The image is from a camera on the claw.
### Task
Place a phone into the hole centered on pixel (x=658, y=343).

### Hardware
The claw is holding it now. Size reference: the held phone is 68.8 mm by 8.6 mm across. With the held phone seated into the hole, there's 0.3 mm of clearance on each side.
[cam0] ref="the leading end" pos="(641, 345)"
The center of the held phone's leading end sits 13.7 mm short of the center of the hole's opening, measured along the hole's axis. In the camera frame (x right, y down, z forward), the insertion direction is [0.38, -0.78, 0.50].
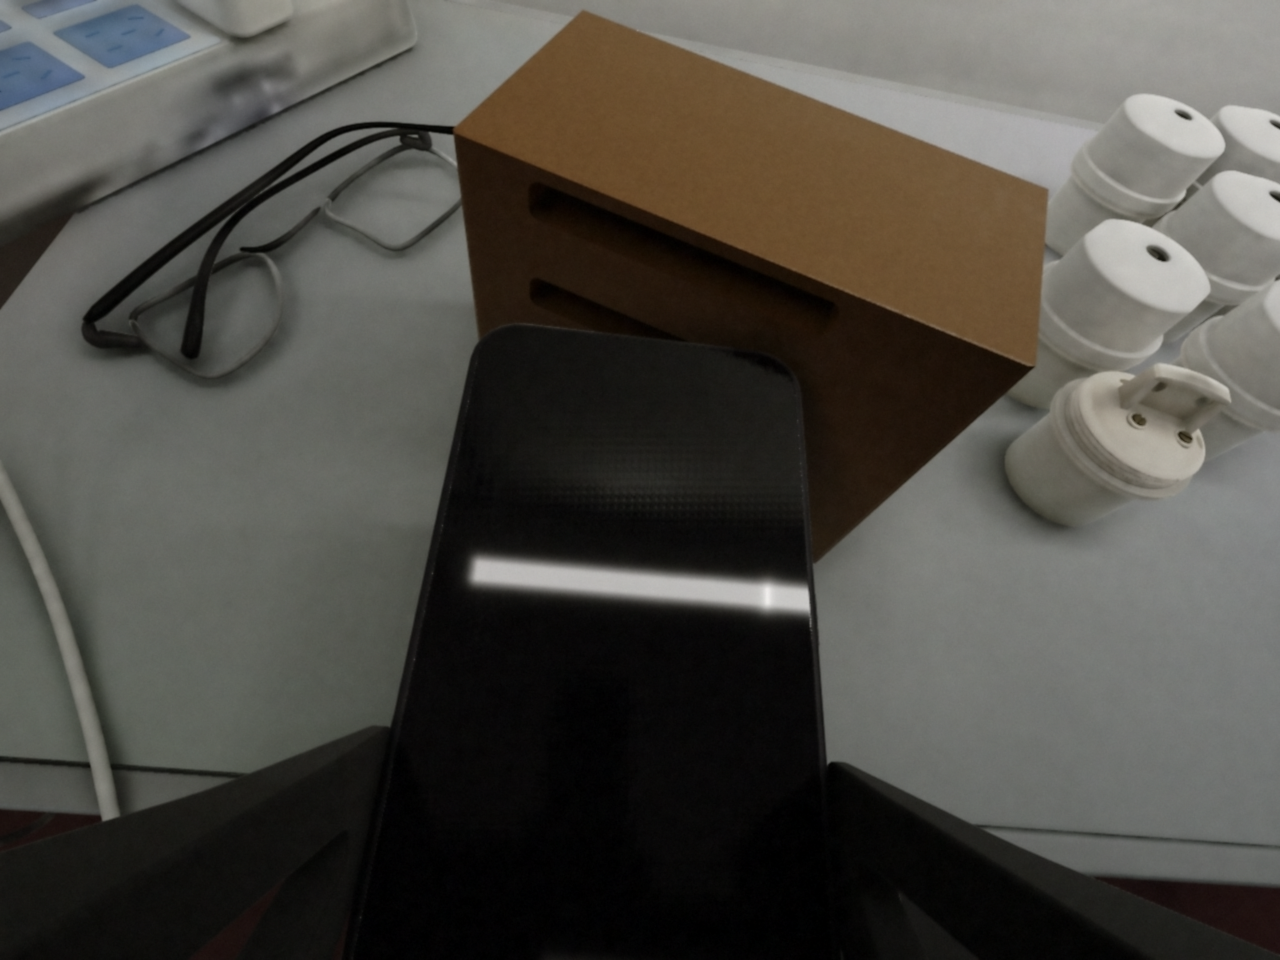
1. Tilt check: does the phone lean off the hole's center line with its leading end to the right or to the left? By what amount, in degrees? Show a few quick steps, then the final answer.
Leading end at (641, 345)
50 mm back along its center line: (624, 571)
If it were straight, that would be at (532, 539)
The difference has a component of 97.4 px to the right
At about 5.69 px/mm, that's 97.4 / 5.69 = 17.1 mm
Its tail end leans asin(17.1 / 50) = 20° that way, so its leading end points to the left
So: Left, 20 deg
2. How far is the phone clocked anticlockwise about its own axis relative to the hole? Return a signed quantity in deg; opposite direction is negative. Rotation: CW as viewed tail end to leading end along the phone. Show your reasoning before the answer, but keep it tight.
Across its leading end, its midline runs from (505, 328) to (773, 360)
Matched to the hole, that would run from (504, 326) to (772, 362)
So it's rolled about 1° anticlockwise
So: 1
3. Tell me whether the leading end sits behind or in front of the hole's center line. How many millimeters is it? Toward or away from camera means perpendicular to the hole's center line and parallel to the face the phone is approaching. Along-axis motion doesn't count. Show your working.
Leading end at (641, 345), hole at (658, 343)
Gap along the axis ≈ 13.7 mm
Pushed straight in, it lands at (664, 304)
Its miss has a component of 36.6 px toward the viewer
Scale that way ≈ 3.03 px/mm
Offset = 36.6 / 3.03 = 12.1 mm
So: In front, 12.1 mm
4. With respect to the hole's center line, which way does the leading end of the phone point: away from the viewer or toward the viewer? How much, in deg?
Toward, 1 deg
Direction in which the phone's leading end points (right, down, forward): [0.06, -0.90, 0.43]
